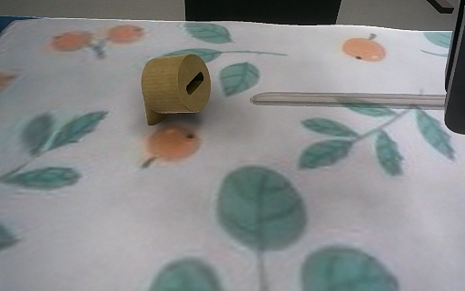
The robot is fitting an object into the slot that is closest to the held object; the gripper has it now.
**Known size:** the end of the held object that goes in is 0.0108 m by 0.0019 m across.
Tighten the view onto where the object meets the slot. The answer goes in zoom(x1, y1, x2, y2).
zoom(120, 0, 400, 280)
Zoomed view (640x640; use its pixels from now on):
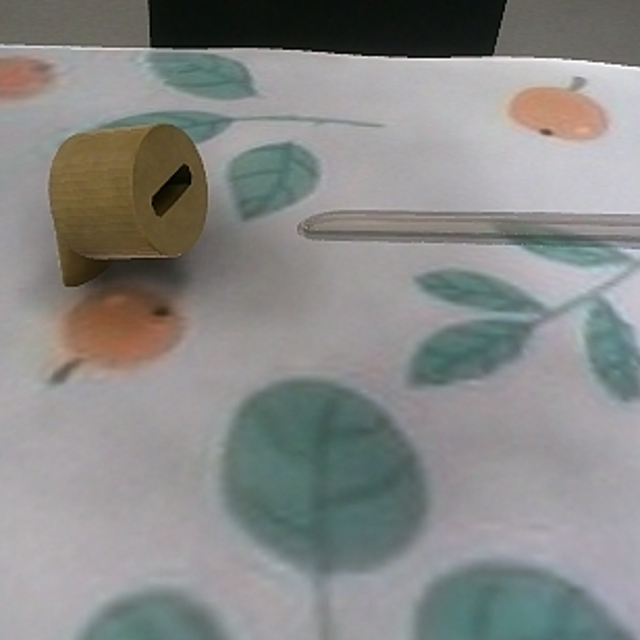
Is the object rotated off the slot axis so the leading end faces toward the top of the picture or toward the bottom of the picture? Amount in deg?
4.2 degrees up
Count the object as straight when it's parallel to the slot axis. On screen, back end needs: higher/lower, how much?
Higher, 4.2°
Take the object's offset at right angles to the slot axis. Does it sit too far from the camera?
No.
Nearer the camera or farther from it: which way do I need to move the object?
Farther from it.
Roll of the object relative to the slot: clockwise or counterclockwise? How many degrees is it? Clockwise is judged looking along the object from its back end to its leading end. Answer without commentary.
14.2 degrees clockwise
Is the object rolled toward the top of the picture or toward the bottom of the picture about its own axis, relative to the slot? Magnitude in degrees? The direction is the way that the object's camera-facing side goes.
14.2 degrees up
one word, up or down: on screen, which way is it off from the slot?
down
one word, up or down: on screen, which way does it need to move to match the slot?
up
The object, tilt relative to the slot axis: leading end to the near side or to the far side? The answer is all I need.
near side
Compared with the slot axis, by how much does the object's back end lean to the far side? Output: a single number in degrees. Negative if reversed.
2.4
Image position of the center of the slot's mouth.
(172, 190)
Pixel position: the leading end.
(301, 224)
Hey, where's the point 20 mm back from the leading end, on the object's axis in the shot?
(433, 229)
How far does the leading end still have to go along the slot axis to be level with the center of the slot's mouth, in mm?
26 mm
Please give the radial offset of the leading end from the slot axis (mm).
8
